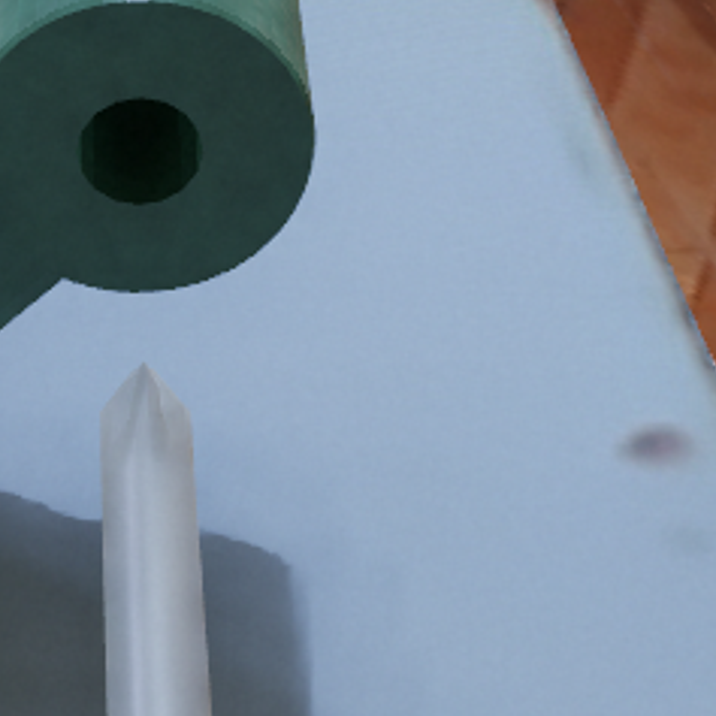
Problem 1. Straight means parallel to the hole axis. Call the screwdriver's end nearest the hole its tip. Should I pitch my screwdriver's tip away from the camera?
No.
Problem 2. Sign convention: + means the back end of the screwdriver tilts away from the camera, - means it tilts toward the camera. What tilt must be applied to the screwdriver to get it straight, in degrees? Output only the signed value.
+5.5
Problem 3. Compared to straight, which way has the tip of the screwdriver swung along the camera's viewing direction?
Away from the camera
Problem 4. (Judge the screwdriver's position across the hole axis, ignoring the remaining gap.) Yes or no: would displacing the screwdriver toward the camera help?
No
